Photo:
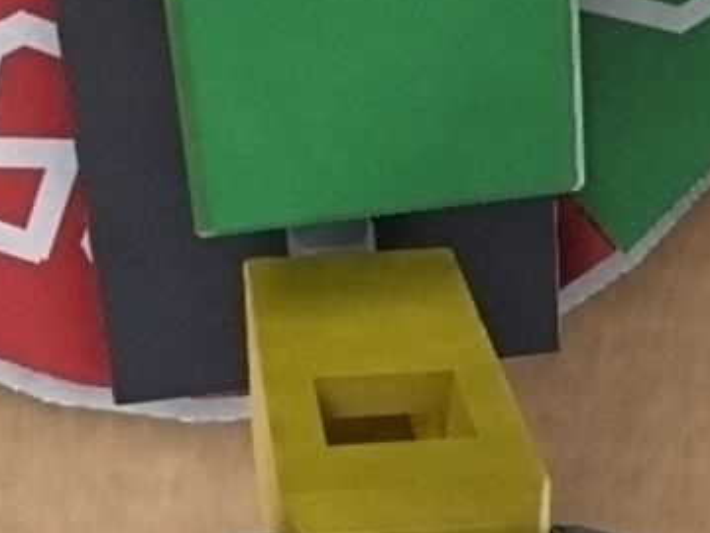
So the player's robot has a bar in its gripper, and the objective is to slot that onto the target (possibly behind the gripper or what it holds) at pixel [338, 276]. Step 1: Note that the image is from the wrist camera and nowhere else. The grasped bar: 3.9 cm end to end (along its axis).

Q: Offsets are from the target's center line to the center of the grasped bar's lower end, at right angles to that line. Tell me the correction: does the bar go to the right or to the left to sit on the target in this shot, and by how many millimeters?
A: To the right, 0.7 millimeters
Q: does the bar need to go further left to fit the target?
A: no
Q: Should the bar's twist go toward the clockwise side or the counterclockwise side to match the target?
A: counterclockwise
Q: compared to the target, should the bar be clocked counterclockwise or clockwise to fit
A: counterclockwise
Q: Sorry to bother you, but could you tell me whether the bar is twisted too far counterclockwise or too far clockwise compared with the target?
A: Clockwise
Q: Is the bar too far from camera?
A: No
